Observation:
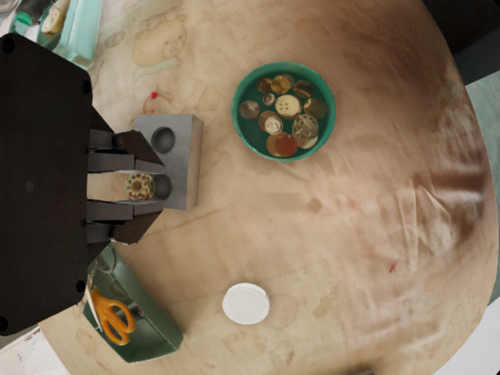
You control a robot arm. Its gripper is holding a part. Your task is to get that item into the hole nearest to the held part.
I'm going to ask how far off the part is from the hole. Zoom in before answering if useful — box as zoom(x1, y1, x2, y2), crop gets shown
zoom(120, 140, 220, 240)
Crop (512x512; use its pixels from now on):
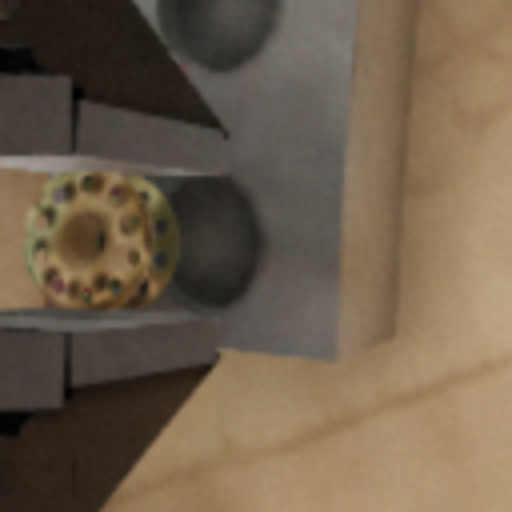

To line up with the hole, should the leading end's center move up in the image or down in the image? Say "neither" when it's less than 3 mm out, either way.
neither

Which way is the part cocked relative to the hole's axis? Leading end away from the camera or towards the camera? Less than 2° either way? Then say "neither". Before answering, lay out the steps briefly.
Leading end at (116, 243)
10 mm back along its center line: (90, 243)
If it were straight, that would be at (81, 247)
The difference has a component of 9.2 px towards the camera
At about 5.89 px/mm, that's 9.2 / 5.89 = 1.6 mm
Its back end leans asin(1.6 / 10) = 9° that way, so its leading end points away from the camera
So: Away

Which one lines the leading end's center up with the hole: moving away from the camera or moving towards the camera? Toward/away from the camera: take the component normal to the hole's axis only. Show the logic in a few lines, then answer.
Leading end at (116, 243), hole at (200, 240)
Gap along the axis ≈ 17.2 mm
Pushed straight in, it lands at (171, 237)
Its miss has a component of 28.7 px away from the camera
Scale that way ≈ 5.46 px/mm
Offset = 28.7 / 5.46 = 5.3 mm
So: Towards

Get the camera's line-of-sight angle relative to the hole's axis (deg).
27°

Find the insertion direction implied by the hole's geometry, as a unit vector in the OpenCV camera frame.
[0.09, -0.06, 0.99]

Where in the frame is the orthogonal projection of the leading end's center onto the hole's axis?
(147, 246)
